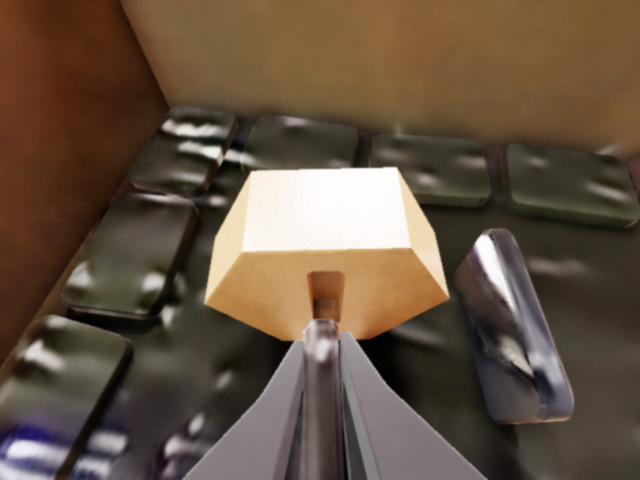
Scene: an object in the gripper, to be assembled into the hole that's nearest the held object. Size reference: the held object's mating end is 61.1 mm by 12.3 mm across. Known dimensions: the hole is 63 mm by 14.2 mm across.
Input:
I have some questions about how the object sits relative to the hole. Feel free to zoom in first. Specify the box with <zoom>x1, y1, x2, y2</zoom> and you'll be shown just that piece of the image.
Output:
<zoom>160, 180, 460, 480</zoom>
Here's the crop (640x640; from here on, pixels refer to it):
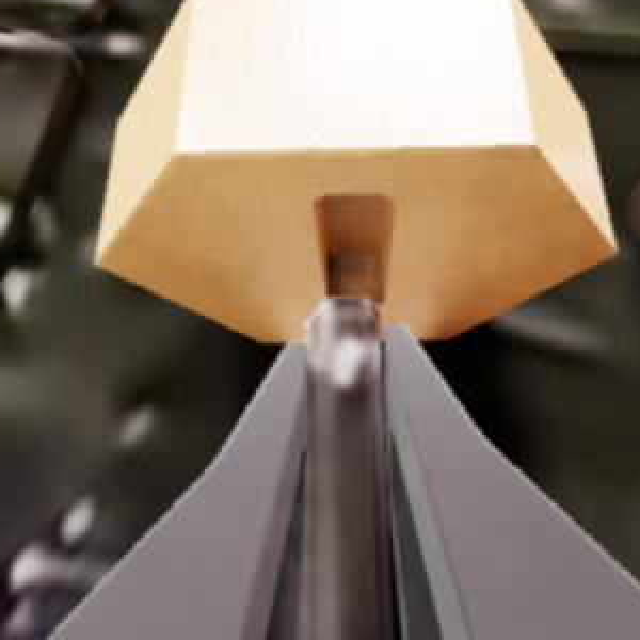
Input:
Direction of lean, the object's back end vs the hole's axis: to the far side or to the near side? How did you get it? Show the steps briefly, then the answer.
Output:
If it were straight, the object would be seen about 74° from end-on
It's seen about 81° from end-on
Its back end leans 81 - 74 = 7° to the far side, so its leading end points to the near side
=> far side
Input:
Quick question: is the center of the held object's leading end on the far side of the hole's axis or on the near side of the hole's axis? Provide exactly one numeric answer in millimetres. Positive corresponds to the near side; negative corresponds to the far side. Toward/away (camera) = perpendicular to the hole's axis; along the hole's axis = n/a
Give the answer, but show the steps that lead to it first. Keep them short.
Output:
Leading end at [345, 318], hole at [355, 261]
Gap along the axis ≈ 12.4 mm
Pushed straight in, it lands at [344, 256]
Its miss has a component of 5.0 px to the near side
Scale that way ≈ 1.75 px/mm
Offset = 5.0 / 1.75 = 2.9 mm
=> 2.9
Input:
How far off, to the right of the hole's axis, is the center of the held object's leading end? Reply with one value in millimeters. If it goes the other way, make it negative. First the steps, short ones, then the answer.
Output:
Leading end at [345, 318], hole at [355, 261]
Gap along the axis ≈ 12.4 mm
Pushed straight in, it lands at [344, 256]
Its miss has a component of 10.5 px left
Scale that way ≈ 4.97 px/mm
Offset = 10.5 / 4.97 = 2.1 mm
=> -2.1
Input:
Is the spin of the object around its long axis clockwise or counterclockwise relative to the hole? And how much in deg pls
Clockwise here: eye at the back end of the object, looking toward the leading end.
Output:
0°
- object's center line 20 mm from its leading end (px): [348, 432]
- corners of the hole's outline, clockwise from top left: [312, 195], [398, 193], [384, 306], [325, 307]
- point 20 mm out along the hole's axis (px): [358, 362]
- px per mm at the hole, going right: 4.9
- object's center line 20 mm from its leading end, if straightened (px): [348, 431]
